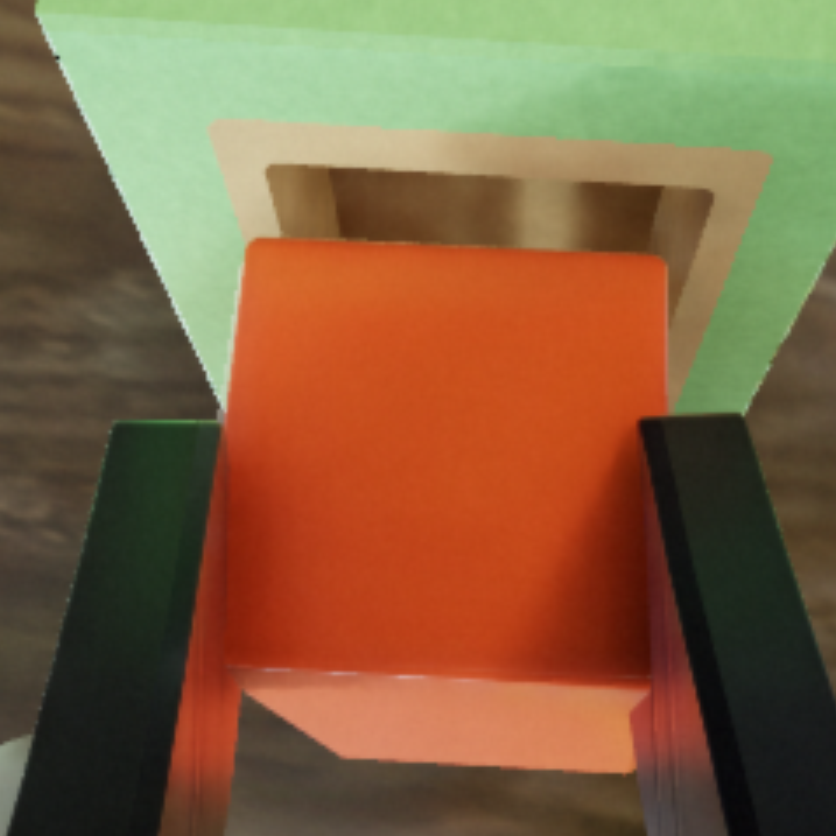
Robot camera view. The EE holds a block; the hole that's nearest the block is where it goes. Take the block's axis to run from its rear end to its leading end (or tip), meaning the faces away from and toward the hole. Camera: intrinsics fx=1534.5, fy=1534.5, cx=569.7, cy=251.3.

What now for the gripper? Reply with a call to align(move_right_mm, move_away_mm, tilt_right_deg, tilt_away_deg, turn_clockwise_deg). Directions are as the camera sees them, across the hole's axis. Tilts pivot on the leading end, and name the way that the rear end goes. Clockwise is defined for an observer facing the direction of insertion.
align(0.1, -3.6, 1, 0, 4)
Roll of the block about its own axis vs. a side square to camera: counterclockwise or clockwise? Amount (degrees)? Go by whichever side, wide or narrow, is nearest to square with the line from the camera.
Counterclockwise, 5 degrees
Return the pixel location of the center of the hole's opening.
[486, 334]
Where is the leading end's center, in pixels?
[482, 380]
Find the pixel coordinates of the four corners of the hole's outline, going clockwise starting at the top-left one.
[261, 162], [717, 188], [630, 445], [334, 430]
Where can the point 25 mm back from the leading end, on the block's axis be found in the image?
[458, 678]
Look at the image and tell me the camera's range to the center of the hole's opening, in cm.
13.1 cm
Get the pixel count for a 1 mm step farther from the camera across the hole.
4.2
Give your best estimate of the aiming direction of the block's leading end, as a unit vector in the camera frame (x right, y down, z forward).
[0.05, -0.92, 0.40]
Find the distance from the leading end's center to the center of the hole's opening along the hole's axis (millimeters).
2.9 mm
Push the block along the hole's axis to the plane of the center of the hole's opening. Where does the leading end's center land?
[484, 348]
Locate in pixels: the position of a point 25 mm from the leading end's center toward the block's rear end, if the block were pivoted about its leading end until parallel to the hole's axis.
[464, 678]
